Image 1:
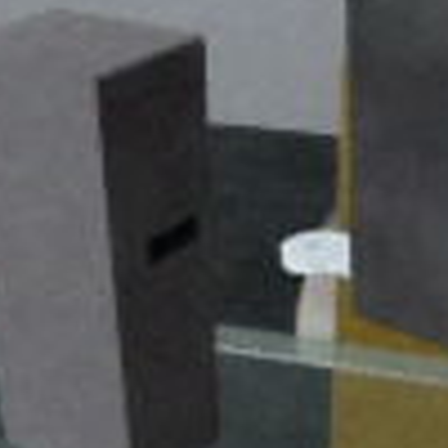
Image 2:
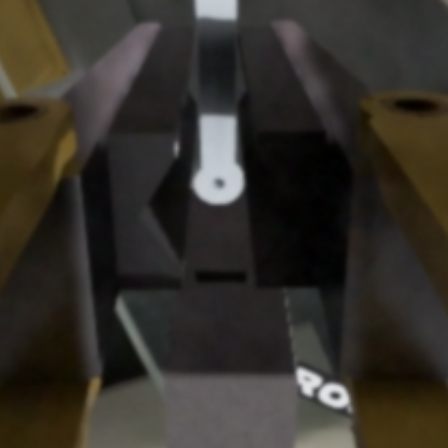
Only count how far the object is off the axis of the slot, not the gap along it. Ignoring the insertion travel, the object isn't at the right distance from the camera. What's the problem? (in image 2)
It's too close to the camera.
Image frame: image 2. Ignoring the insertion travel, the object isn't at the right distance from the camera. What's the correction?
Move it farther from the camera.
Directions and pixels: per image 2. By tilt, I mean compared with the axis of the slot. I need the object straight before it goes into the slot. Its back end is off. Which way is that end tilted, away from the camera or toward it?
Toward the camera.
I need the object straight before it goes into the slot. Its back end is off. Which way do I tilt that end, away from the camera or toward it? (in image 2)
Away from the camera.
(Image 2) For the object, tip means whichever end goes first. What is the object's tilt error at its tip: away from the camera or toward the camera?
The tip is off by 8° away from the camera.
